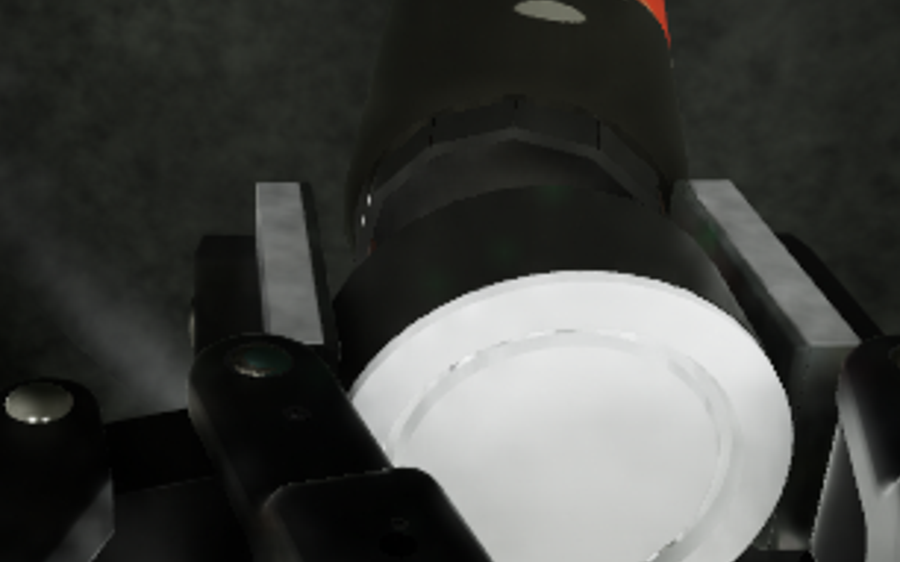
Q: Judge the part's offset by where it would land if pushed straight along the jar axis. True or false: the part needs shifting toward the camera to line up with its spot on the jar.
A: False
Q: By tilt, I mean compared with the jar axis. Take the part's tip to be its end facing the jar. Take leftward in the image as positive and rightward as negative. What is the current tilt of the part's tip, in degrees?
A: 12°
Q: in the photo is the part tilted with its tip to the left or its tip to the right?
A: left
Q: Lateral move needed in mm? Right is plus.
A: -1.5 mm
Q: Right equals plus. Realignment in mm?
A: -1.5 mm
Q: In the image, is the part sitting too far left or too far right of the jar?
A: Right
